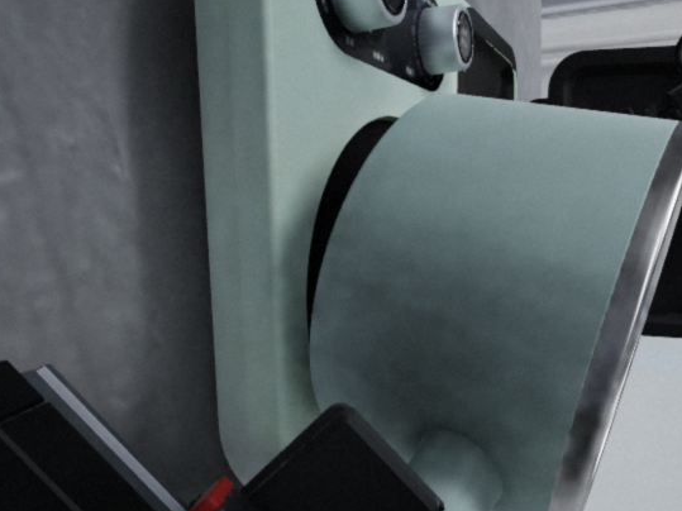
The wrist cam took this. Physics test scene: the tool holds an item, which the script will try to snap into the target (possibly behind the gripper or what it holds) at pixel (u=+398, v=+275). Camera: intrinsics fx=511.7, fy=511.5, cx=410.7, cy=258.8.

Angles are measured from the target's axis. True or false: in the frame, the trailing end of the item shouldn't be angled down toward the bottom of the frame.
True

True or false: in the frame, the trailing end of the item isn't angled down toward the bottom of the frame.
False

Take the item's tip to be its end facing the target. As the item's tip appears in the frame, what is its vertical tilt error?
Tip tilted up

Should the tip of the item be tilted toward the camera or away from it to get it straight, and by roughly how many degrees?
Toward the camera, 2°

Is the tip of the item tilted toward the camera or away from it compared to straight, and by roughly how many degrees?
Away from the camera, 2°

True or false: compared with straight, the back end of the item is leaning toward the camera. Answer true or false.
true

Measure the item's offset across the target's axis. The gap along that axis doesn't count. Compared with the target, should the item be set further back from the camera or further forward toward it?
Further back

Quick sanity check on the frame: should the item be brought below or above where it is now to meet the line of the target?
Below
